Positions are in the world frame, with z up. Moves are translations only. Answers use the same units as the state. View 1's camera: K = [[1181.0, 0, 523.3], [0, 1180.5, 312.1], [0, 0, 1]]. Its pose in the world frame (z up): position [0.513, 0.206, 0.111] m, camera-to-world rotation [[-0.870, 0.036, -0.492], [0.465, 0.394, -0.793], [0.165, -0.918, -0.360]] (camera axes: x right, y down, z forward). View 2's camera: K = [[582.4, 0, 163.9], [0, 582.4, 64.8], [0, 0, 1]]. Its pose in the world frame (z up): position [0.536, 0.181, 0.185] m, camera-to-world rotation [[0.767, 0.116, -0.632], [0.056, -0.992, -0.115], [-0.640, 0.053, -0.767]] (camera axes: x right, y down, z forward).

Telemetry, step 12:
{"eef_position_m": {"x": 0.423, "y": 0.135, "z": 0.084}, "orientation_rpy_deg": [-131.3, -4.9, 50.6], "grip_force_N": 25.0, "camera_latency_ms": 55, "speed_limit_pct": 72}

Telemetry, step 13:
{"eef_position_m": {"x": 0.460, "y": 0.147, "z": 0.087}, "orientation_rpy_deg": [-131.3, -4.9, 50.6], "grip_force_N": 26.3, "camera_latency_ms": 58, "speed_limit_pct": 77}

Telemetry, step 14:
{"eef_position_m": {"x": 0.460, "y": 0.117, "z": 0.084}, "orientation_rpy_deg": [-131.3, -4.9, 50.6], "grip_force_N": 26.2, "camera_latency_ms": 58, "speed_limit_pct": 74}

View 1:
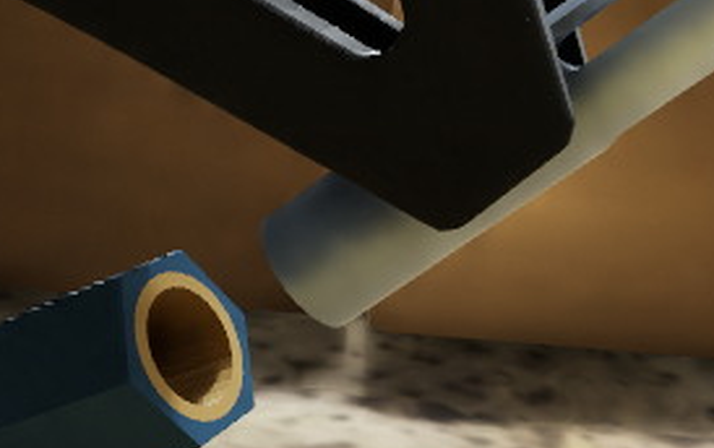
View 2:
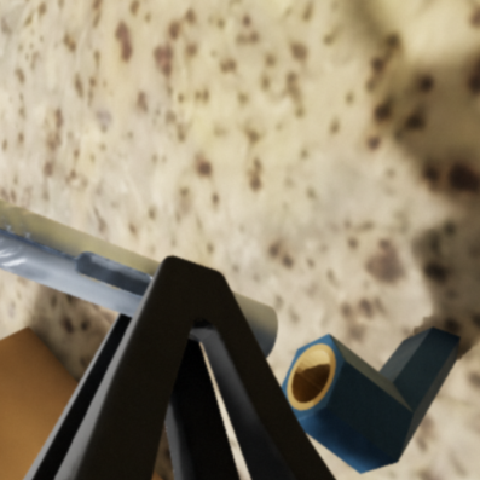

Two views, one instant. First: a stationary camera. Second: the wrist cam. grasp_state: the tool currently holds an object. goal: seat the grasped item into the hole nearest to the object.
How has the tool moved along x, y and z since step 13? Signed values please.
{"x": 0.000, "y": -0.030, "z": -0.003}
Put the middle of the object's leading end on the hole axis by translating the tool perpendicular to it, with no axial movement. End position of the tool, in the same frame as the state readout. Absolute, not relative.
{"x": 0.455, "y": 0.115, "z": 0.081}
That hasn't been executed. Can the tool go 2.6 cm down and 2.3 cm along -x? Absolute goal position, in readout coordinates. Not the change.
{"x": 0.437, "y": 0.117, "z": 0.058}
